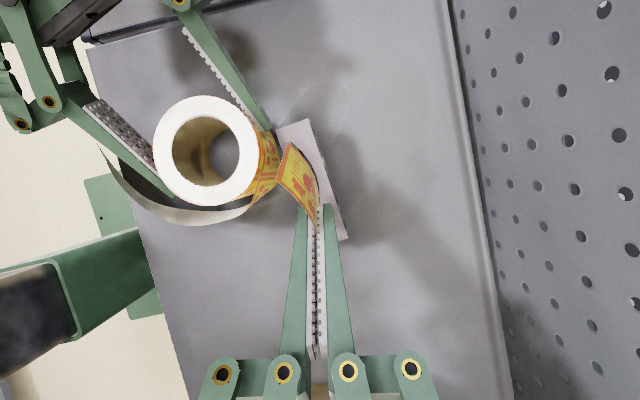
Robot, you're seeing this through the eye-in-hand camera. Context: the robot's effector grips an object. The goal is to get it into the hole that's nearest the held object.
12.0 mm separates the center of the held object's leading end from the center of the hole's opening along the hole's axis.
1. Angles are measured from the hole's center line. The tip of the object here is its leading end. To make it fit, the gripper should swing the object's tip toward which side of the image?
Right
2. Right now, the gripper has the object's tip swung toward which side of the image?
Left
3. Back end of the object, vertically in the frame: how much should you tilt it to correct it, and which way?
23°, up
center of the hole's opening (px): [309, 177]
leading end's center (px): [309, 177]
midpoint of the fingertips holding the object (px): [316, 221]
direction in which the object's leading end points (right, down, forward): [0.00, -0.49, 0.87]
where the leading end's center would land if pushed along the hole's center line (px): [310, 176]
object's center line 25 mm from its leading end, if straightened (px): [304, 179]
